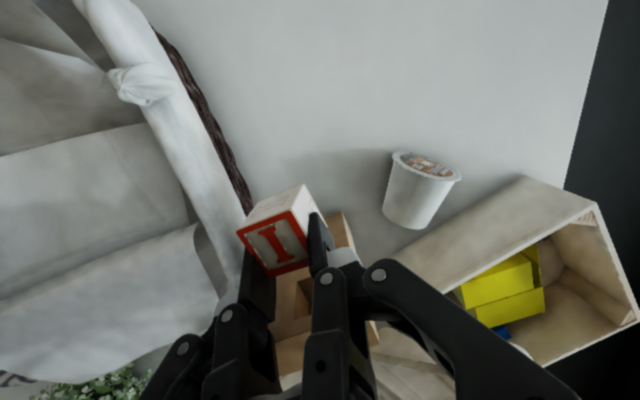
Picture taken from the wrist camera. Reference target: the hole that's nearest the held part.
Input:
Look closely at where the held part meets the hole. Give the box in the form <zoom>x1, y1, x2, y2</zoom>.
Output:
<zoom>190, 170, 390, 370</zoom>
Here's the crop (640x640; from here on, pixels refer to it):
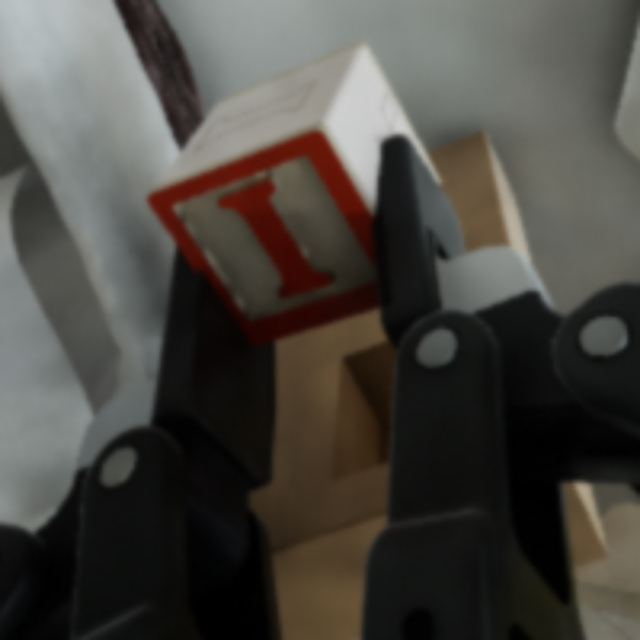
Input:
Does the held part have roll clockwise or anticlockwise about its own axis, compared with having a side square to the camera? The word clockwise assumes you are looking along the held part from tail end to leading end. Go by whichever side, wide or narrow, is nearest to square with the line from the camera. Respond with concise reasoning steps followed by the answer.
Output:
Across its leading end, its midline runs from (275, 286) to (431, 234)
Square to the camera, that would run from (273, 311) to (427, 213)
So it's rolled about 29° clockwise
Answer: clockwise
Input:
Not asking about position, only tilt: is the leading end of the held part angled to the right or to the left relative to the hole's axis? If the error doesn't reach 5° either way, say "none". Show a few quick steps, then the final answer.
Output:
Leading end at (351, 261)
20 mm back along its center line: (291, 162)
If it were straight, that would be at (297, 159)
The difference has a component of 6.4 px to the left
At about 6.52 px/mm, that's 6.4 / 6.52 = 1.0 mm
Its tail end leans asin(1.0 / 20) = 3° that way, so its leading end points to the right
Answer: none
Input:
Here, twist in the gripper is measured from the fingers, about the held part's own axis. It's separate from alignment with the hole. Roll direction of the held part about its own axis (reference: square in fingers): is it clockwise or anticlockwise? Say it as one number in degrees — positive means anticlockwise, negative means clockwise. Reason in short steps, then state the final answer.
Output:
Across its leading end, its midline runs from (275, 286) to (431, 234)
Square in the fingers, that would run from (272, 295) to (432, 226)
So it's rolled about 9° clockwise
Answer: -9
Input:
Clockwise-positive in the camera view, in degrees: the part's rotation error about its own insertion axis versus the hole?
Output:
10°
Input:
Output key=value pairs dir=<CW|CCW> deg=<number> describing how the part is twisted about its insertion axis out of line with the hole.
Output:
dir=CW deg=10
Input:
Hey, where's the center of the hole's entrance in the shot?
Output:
(415, 385)
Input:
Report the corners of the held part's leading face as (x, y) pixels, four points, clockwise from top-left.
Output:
(298, 234), (442, 184), (418, 296), (248, 349)
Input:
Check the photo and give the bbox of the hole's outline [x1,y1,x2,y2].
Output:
[330, 303, 506, 482]
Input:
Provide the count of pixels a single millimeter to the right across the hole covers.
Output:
5.9
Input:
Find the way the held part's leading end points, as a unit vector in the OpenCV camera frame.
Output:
[0.44, 0.83, 0.34]
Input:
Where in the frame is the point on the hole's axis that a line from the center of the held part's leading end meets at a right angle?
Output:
(349, 262)
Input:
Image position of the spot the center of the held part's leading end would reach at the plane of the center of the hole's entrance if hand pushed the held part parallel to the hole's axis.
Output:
(416, 384)
